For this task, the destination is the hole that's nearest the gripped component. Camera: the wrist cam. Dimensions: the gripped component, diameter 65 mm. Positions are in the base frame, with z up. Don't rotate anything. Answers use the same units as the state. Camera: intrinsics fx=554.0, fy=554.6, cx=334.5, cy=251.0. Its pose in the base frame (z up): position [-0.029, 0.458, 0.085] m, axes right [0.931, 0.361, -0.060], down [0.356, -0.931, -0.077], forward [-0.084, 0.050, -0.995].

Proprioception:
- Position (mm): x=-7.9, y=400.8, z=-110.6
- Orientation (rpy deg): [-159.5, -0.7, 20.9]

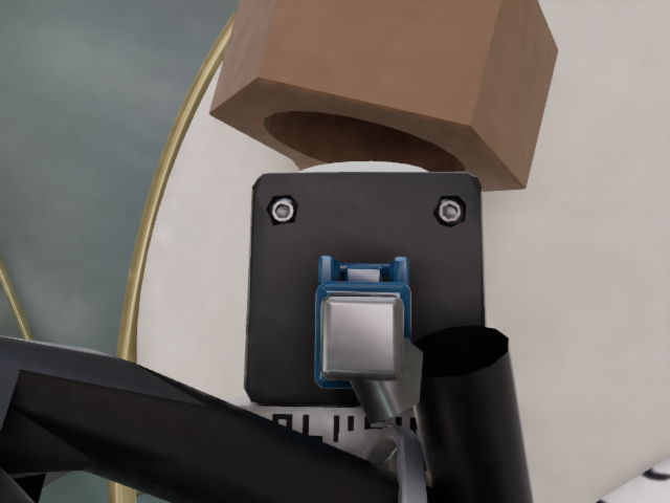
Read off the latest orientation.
[-159.5, -0.7, 20.9]
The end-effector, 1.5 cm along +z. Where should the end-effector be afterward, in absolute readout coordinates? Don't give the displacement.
x=-7.9, y=400.8, z=-95.6
